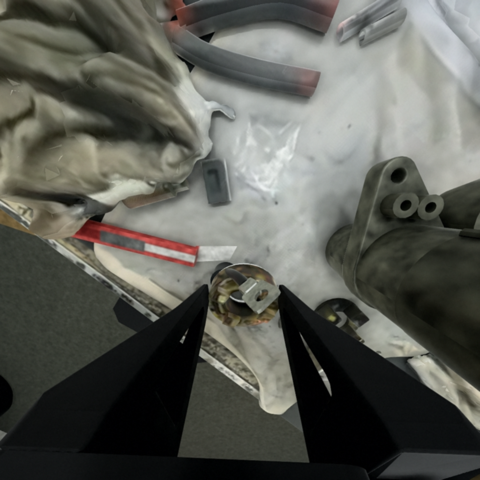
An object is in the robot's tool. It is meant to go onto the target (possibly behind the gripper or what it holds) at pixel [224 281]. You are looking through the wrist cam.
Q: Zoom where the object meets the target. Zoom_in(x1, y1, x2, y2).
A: zoom_in(120, 220, 320, 420)
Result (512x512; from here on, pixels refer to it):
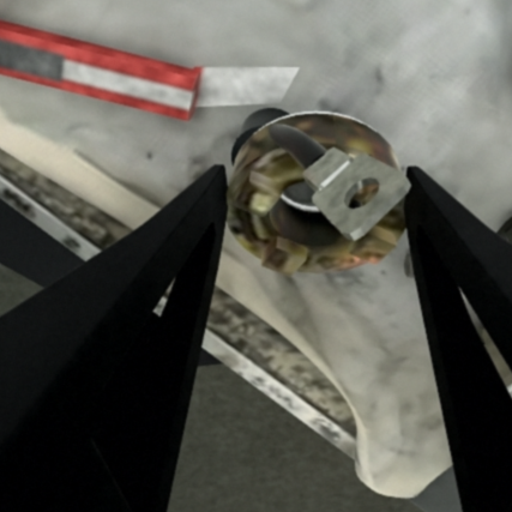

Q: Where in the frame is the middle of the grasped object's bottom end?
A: (316, 176)

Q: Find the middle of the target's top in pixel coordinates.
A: (266, 158)

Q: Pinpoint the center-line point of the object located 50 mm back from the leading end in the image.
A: (318, 355)

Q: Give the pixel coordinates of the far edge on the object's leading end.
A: (307, 230)

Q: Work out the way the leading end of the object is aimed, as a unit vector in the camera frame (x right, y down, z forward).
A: [0.01, -0.45, 0.89]

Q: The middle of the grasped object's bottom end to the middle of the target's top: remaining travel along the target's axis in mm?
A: 15.2 mm

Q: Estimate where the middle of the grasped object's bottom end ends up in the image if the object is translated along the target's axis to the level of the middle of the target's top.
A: (316, 153)

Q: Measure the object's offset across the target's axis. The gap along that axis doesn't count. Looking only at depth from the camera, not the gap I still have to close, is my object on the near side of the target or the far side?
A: It's on the near side.

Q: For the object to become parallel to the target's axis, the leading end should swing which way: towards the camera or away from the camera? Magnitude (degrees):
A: away, 13 degrees

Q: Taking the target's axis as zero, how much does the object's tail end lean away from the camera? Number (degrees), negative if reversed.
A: 13

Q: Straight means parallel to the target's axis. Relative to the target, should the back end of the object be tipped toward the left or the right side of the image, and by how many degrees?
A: Toward the left side, 2 degrees

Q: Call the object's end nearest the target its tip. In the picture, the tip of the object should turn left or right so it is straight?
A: right
